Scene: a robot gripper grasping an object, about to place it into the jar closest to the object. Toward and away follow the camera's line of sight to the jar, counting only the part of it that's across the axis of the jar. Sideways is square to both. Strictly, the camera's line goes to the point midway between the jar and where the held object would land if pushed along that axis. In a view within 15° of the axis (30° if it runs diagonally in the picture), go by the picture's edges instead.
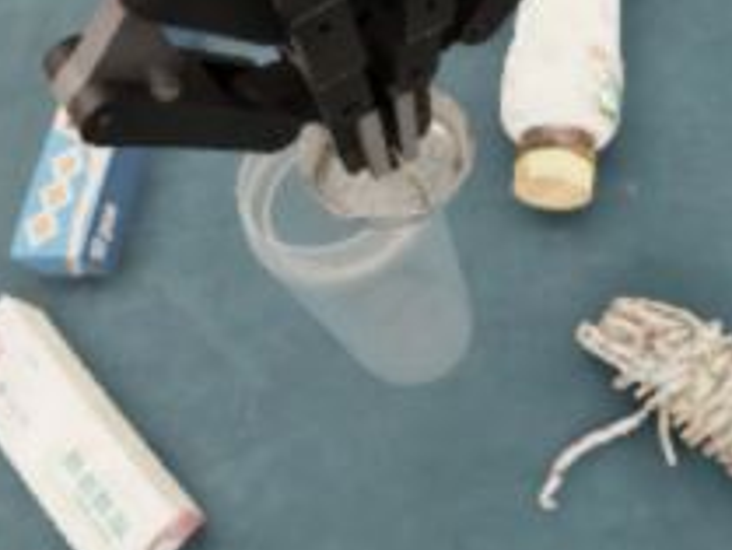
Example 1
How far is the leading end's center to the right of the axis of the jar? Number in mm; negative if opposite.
19.6

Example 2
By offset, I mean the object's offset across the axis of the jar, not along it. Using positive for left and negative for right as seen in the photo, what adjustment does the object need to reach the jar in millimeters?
+19.6 mm

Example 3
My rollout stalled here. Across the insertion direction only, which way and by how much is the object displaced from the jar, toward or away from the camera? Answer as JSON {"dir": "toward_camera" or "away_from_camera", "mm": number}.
{"dir": "toward_camera", "mm": 12.9}

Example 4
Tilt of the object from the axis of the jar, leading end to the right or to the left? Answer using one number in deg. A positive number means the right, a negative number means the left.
-5

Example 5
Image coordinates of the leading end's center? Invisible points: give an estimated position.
(389, 170)

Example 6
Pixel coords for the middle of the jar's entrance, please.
(320, 172)

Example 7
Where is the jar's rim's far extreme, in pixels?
(292, 115)

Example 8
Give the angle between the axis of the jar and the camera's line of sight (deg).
31°

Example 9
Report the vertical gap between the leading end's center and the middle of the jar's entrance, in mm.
3.9 mm

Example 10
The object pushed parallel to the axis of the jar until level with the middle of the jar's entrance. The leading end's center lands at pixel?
(392, 175)
